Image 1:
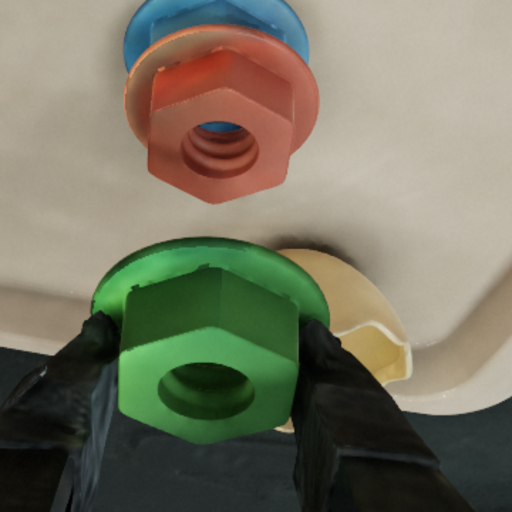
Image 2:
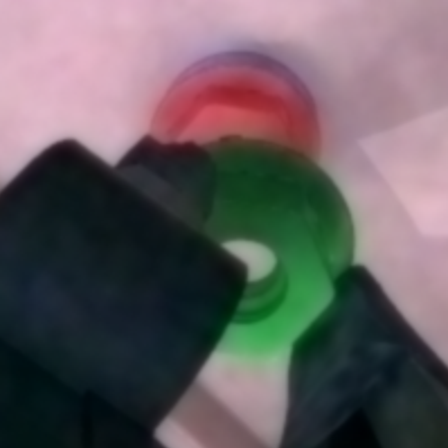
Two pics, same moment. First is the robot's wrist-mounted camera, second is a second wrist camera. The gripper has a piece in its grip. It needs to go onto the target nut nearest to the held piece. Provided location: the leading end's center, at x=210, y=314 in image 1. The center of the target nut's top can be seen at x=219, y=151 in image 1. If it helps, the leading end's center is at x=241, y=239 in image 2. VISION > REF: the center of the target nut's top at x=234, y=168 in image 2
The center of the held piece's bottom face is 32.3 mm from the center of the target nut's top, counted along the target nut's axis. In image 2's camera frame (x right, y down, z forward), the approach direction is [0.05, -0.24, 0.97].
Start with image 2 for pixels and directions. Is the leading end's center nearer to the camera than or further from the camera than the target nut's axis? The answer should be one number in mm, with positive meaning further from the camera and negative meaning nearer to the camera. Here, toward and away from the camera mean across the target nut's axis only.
-2

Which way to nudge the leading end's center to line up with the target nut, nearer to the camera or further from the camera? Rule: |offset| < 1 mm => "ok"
further

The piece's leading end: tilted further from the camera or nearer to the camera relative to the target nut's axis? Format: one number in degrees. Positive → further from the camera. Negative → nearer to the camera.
-1
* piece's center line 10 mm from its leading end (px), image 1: x=207, y=372
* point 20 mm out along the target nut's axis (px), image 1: x=215, y=241
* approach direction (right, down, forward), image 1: [0.04, -0.65, 0.76]
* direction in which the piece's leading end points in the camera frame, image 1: [0.04, -0.64, 0.77]
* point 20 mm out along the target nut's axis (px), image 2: x=233, y=214
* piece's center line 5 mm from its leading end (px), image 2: x=241, y=255
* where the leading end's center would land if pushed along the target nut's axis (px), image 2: x=242, y=161
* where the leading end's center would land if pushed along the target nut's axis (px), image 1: x=216, y=160
